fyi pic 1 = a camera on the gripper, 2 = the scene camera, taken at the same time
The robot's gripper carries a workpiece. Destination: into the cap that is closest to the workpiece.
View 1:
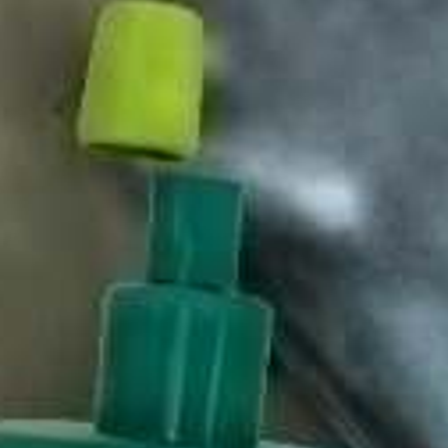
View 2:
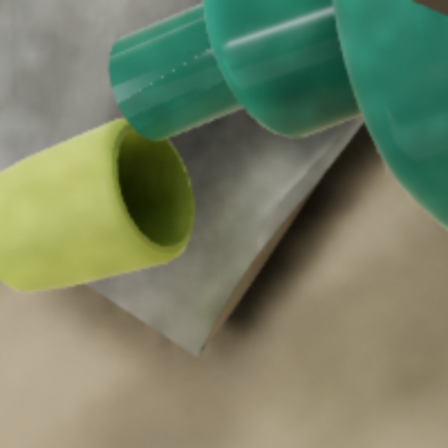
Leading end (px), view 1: (197, 180)
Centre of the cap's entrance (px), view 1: (135, 151)
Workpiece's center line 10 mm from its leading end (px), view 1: (189, 283)
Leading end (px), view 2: (142, 88)
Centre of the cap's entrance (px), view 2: (154, 187)
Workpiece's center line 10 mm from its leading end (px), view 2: (246, 46)
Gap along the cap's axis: 2 mm
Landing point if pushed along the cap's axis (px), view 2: (118, 96)
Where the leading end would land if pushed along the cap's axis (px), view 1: (200, 157)
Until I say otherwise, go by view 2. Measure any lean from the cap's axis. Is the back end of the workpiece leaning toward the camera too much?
No
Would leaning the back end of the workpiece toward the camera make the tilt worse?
No
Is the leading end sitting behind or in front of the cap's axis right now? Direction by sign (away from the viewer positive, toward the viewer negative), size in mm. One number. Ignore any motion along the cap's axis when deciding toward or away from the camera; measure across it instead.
-1
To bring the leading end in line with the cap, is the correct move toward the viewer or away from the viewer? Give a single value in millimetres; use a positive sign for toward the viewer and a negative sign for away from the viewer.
-1
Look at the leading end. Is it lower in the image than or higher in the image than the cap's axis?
Higher
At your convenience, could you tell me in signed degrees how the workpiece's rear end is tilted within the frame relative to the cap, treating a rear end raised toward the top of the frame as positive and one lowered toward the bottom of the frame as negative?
+3°
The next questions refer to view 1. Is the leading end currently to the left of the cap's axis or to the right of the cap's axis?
Right
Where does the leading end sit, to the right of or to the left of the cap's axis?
Right
